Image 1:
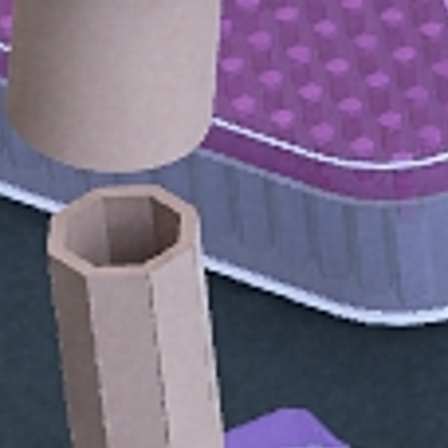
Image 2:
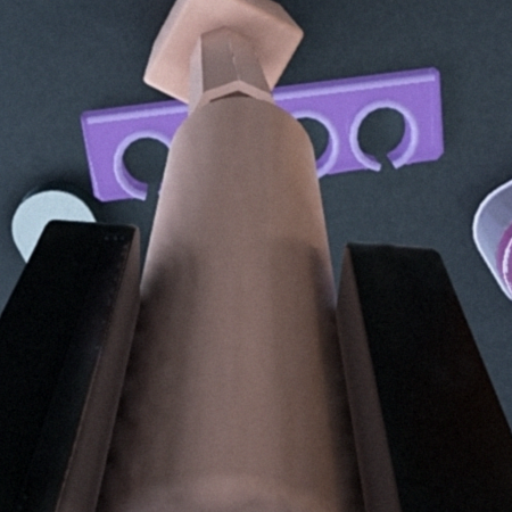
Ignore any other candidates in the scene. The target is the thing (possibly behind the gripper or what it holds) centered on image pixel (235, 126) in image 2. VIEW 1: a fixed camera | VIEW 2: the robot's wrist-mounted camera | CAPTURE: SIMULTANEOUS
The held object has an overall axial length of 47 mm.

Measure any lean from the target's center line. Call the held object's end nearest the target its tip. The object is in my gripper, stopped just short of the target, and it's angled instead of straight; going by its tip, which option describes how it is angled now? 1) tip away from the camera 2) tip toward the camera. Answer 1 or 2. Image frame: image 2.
2
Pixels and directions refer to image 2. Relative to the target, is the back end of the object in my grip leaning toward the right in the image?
No
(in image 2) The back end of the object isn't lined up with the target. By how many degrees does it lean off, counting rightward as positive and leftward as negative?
-6°
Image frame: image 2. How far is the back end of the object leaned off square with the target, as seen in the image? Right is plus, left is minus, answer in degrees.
-6°
